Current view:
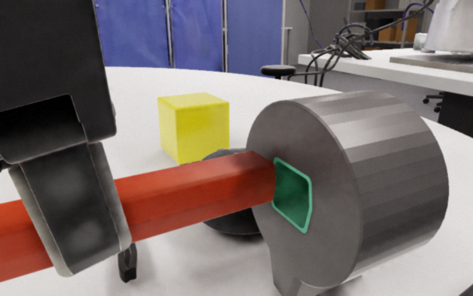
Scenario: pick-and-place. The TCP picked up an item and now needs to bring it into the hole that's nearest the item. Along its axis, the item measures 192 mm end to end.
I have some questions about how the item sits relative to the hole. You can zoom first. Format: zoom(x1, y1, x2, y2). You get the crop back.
zoom(80, 10, 360, 290)
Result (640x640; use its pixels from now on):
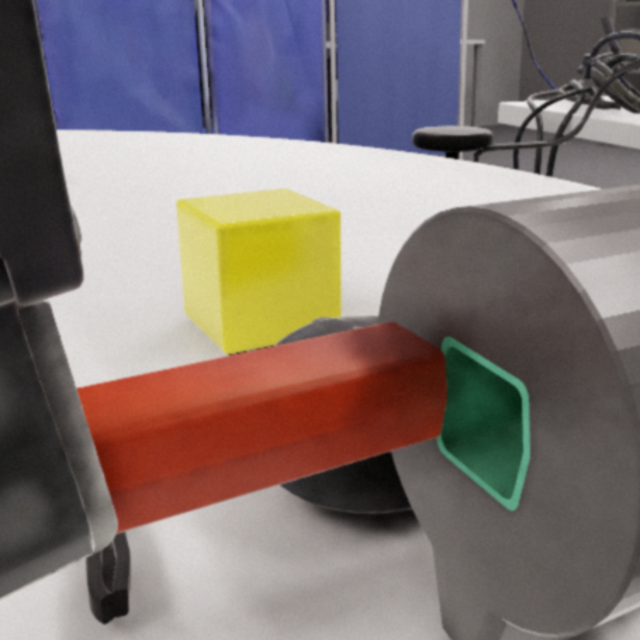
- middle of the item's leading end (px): [415, 377]
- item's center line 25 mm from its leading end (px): [292, 408]
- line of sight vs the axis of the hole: 57.1°
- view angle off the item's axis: 58.2°
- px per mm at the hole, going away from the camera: 3.2
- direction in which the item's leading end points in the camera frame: [0.86, -0.17, 0.48]
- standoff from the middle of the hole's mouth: 4.9 mm
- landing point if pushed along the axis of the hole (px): [438, 372]
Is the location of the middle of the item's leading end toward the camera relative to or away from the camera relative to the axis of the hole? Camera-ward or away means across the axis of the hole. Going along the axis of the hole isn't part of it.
away
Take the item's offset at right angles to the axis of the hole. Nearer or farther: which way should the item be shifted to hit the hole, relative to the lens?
Nearer
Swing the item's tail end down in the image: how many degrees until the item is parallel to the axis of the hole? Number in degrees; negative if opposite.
-1.1
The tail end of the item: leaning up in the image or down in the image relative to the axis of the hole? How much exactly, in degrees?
1.1° down
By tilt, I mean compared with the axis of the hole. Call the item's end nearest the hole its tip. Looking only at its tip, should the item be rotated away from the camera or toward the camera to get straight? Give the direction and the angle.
Toward the camera, 2.4°
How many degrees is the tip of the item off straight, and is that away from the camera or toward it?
2.4°, away from the camera
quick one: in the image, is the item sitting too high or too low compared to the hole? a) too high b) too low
a
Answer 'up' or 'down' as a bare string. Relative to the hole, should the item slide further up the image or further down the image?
down
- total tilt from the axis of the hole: 2.6°
